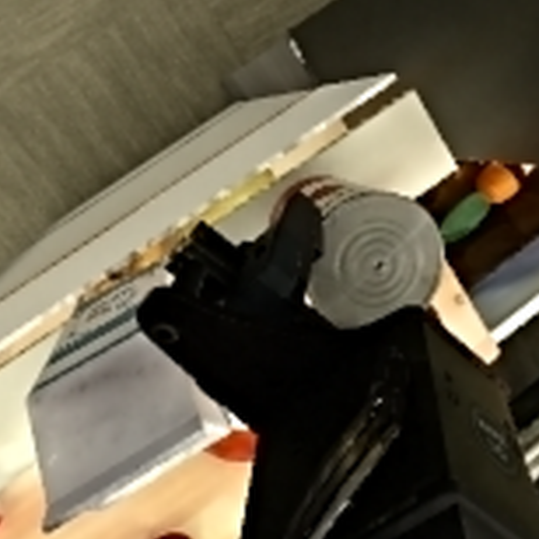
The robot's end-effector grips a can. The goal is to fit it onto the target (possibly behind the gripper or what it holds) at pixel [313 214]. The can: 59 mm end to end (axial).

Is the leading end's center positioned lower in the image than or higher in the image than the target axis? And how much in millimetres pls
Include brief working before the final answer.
Leading end at (320, 228), target at (313, 214)
Gap along the axis ≈ 12.2 mm
Pushed straight on, it lands at (313, 222)
Its miss has a component of 8.0 px down in the image
Scale that way ≈ 2.41 px/mm
Offset = 8.0 / 2.41 = 3.3 mm
=> lower, 3.3 mm
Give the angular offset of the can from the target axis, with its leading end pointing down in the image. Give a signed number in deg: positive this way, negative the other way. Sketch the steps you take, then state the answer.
Leading end at (320, 228)
50 mm back along its center line: (364, 258)
If it were straight, that would be at (363, 261)
The difference has a component of 2.6 px up in the image
At about 3.22 px/mm, that's 2.6 / 3.22 = 0.8 mm
Its back end leans asin(0.8 / 50) = 1° that way, so its leading end points down in the image
=> 1
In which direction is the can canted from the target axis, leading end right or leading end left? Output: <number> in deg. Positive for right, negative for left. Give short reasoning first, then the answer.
Leading end at (320, 228)
50 mm back along its center line: (364, 258)
If it were straight, that would be at (363, 261)
The difference has a component of 1.7 px right
At about 3.15 px/mm, that's 1.7 / 3.15 = 0.5 mm
Its back end leans asin(0.5 / 50) = 1° that way, so its leading end points left
=> -1
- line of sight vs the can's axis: 19°
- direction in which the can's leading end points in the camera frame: [-0.26, -0.12, 0.96]
